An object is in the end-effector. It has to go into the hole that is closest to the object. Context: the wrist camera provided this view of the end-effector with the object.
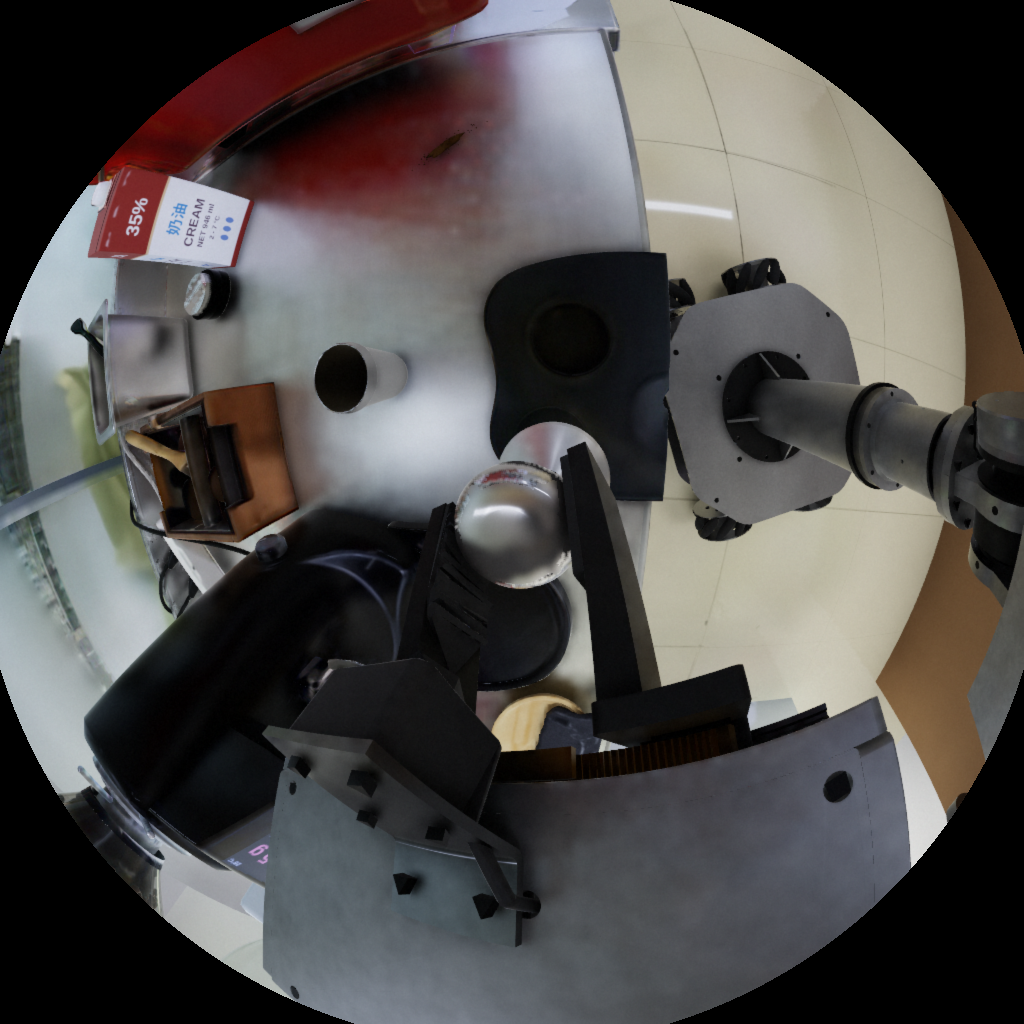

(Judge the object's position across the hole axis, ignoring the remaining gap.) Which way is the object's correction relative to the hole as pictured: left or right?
Left

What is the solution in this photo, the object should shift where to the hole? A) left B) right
A

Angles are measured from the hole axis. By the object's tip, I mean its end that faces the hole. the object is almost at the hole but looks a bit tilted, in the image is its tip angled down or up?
its tip is angled down.

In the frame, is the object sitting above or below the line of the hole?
Above

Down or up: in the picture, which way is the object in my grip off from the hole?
up

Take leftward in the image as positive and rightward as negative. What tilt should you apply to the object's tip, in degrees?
4°

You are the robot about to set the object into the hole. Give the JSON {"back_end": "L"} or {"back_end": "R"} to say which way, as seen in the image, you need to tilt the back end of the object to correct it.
{"back_end": "R"}
